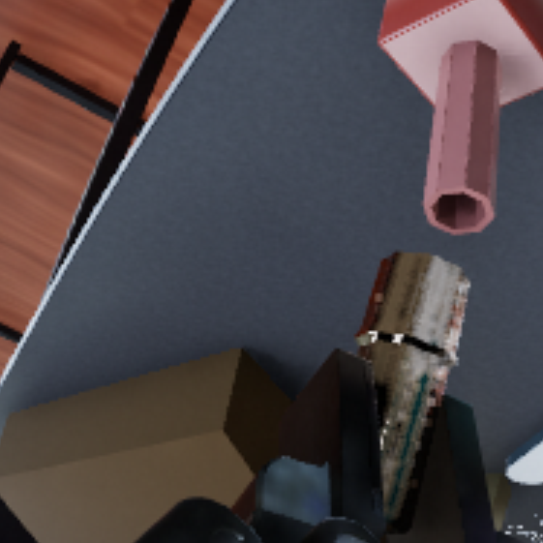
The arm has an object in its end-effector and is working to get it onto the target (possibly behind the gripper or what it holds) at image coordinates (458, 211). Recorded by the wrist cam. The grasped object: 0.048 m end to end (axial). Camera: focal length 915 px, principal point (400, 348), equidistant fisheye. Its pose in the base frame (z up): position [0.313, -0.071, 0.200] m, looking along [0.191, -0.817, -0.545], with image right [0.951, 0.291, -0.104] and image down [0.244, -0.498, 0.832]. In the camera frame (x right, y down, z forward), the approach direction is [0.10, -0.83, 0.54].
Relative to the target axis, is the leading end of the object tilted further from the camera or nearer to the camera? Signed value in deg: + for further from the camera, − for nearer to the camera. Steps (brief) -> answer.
If it were straight, the object would be seen about 52° from end-on
It's seen about 67° from end-on
Its back end leans 67 - 52 = 15° further from the camera, so its leading end points nearer to the camera
=> -15

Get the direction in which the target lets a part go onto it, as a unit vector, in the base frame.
[0.00, 0.00, -1.00]

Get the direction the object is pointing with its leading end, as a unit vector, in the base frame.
[0.06, 0.27, -0.96]

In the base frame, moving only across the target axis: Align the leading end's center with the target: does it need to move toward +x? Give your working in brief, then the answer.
Move to the right ≈ 5.0 mm, along [0.96, 0.27, 0.00]
Move further from the camera ≈ -6.7 mm, along [0.27, -0.96, 0.00]
x: 5.0 × 0.96 + -6.7 × 0.27 = 3.0 mm
=> Yes

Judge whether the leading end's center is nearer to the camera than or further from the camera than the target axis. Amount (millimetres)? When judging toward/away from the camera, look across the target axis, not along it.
Further, 6.7 mm

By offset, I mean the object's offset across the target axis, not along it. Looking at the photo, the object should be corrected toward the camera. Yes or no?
Yes

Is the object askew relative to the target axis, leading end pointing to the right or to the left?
Right

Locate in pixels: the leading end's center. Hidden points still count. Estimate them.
(425, 272)

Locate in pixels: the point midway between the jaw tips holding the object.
(377, 410)

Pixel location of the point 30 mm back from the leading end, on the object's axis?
(386, 425)

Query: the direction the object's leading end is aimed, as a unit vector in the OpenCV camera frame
[0.23, -0.92, 0.31]

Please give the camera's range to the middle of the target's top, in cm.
17.1 cm

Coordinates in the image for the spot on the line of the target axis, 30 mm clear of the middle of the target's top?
(446, 345)

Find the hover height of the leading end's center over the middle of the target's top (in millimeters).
9.9 mm

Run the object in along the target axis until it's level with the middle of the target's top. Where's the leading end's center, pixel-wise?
(429, 231)

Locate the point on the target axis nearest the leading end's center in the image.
(455, 252)

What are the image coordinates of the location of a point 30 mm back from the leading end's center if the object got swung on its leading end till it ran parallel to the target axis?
(409, 413)
